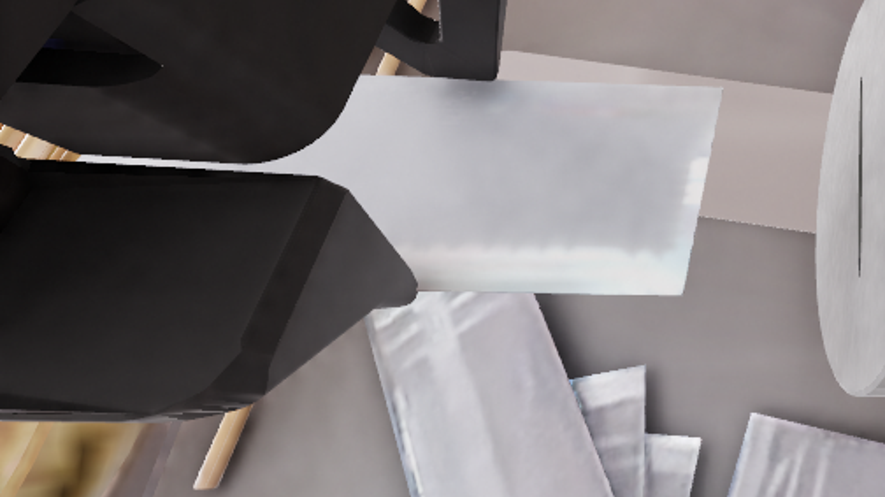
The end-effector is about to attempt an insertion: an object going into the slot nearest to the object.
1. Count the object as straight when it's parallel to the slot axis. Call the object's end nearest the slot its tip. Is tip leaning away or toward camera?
toward

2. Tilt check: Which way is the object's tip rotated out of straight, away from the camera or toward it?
The tip is rotated 15° toward the camera.

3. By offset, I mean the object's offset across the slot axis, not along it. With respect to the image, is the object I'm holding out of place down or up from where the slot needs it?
down

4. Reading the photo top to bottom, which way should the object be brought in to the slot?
Toward the top

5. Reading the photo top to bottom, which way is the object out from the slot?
Toward the bottom

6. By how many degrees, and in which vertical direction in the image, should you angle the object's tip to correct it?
4° down
